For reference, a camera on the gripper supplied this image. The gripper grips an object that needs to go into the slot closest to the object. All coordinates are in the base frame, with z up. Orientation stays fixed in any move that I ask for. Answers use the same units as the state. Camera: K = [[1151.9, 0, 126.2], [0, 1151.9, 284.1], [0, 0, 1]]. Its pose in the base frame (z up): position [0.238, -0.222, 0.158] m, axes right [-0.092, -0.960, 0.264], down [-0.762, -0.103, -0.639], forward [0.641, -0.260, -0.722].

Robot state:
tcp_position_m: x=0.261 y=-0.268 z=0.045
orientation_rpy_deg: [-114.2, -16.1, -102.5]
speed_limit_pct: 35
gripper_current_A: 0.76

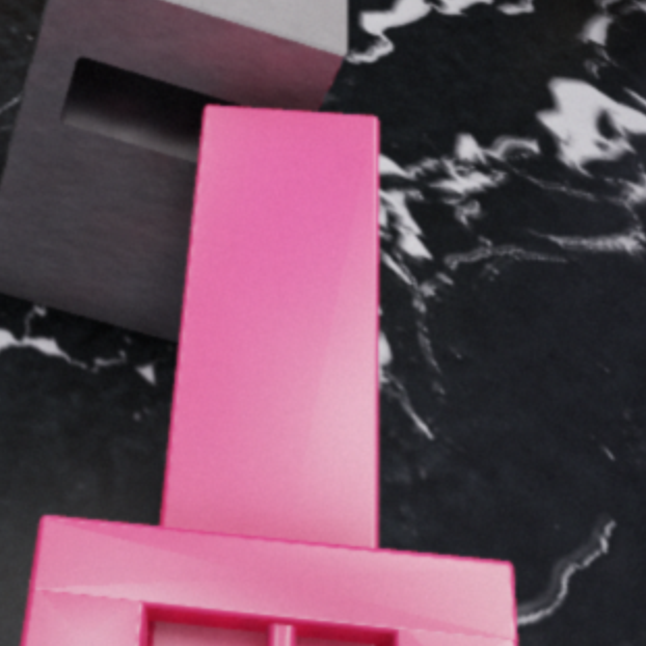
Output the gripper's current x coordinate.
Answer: 0.261 m
